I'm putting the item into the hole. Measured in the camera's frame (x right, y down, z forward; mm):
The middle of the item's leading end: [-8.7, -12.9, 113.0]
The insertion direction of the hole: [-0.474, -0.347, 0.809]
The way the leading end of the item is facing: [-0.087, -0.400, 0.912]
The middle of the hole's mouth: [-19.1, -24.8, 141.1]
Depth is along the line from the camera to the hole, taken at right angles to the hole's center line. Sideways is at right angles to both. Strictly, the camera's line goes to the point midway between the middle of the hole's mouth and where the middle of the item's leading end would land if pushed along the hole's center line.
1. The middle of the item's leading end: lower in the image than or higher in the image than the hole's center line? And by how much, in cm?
0.29 cm lower

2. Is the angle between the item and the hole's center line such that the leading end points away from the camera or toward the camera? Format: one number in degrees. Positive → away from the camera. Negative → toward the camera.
19

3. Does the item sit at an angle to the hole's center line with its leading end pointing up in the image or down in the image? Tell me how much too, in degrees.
14° up

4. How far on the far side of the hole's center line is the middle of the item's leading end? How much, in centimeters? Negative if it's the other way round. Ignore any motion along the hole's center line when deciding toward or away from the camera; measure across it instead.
-0.44
